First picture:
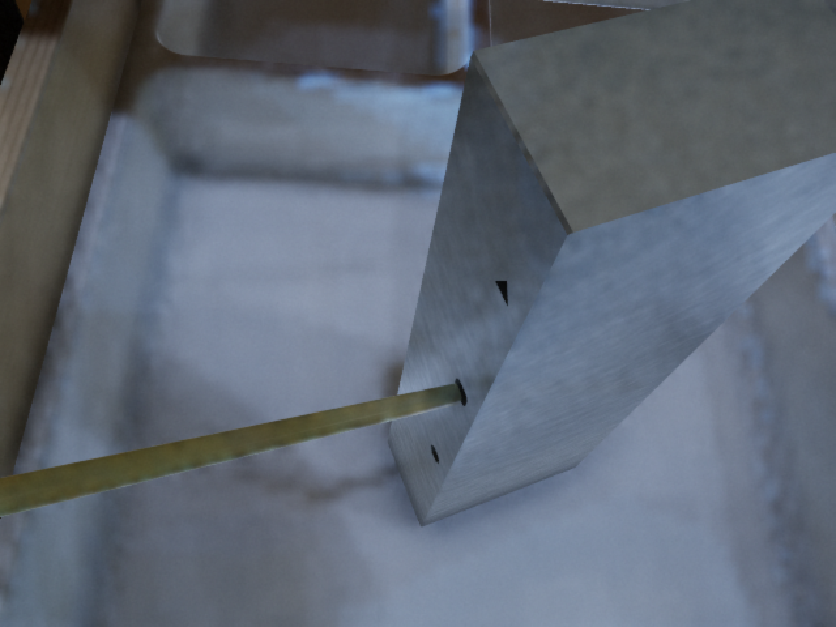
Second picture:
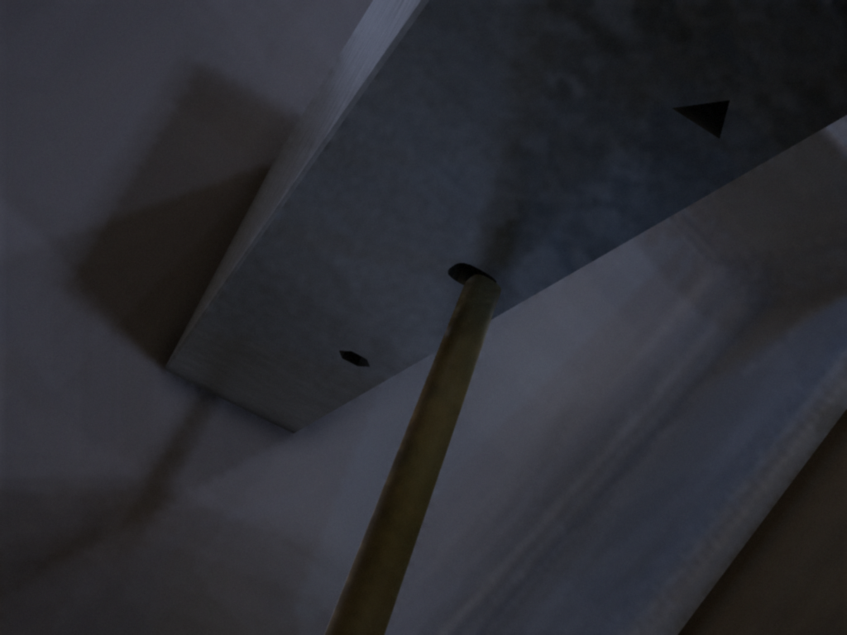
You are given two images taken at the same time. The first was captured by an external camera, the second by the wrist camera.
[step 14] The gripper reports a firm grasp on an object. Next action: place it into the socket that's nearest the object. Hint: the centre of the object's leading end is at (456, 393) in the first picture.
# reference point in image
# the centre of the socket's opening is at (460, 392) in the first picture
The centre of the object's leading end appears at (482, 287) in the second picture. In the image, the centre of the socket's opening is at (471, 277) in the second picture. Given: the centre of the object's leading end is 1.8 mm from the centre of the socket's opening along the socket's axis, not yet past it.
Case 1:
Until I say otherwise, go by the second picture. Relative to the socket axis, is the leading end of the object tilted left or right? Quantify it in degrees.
Left, 1°
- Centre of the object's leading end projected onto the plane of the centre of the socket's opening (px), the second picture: (487, 274)

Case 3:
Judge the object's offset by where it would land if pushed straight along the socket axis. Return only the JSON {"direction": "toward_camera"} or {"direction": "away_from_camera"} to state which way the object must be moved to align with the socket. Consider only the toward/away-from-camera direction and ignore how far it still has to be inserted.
{"direction": "away_from_camera"}

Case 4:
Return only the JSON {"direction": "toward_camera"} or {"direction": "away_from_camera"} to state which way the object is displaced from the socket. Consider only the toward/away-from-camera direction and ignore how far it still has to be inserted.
{"direction": "toward_camera"}
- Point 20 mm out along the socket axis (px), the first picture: (369, 423)
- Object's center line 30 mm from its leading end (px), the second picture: (401, 508)
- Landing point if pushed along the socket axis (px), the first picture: (464, 391)
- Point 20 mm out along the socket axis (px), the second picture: (412, 425)

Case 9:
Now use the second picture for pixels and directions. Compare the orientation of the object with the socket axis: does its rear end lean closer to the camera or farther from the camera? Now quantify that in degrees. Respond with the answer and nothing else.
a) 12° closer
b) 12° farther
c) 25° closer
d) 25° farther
a

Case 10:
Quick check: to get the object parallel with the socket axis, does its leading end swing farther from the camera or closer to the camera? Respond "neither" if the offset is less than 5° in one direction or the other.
Closer
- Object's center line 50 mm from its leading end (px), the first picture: (206, 450)
